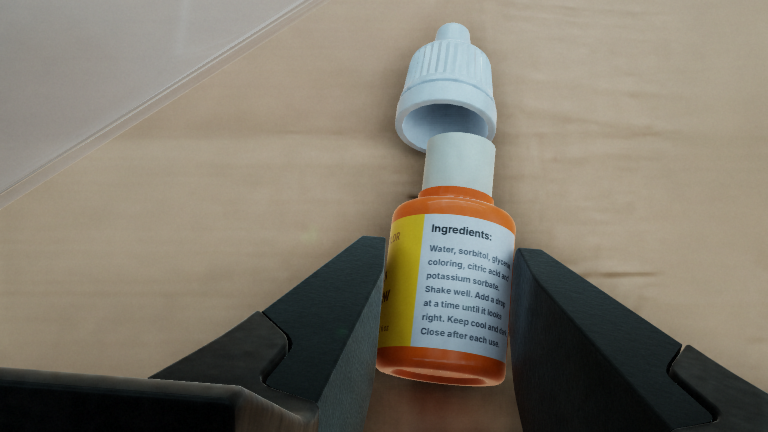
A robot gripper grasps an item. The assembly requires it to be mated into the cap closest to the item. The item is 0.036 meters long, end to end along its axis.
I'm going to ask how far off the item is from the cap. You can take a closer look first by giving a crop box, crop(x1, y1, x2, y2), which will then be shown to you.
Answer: crop(300, 12, 720, 432)
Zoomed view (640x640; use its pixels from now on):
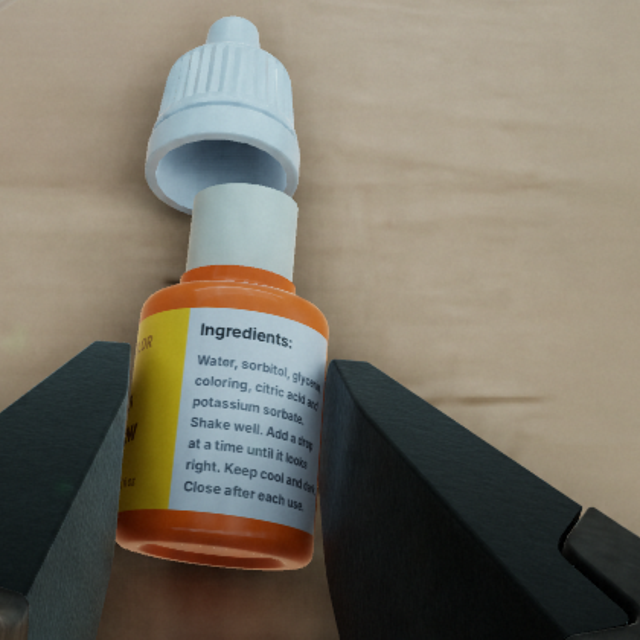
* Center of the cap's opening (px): (220, 179)
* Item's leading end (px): (245, 205)
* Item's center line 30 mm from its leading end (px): (217, 493)
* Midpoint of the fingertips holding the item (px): (223, 403)
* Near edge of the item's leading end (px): (247, 183)
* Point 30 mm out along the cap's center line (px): (199, 429)
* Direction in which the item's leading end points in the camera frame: [0.12, -0.94, 0.31]
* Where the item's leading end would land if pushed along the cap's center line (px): (249, 149)

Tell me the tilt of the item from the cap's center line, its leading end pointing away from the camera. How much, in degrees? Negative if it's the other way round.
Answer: -10

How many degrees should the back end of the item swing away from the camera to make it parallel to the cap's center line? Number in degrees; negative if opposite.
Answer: -10

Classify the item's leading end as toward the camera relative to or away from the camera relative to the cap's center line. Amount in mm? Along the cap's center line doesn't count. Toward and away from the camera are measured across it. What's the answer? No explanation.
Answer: Toward, 5.8 mm

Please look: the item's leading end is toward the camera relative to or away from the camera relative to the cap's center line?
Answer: Toward

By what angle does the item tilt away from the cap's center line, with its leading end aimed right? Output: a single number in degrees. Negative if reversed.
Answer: 1
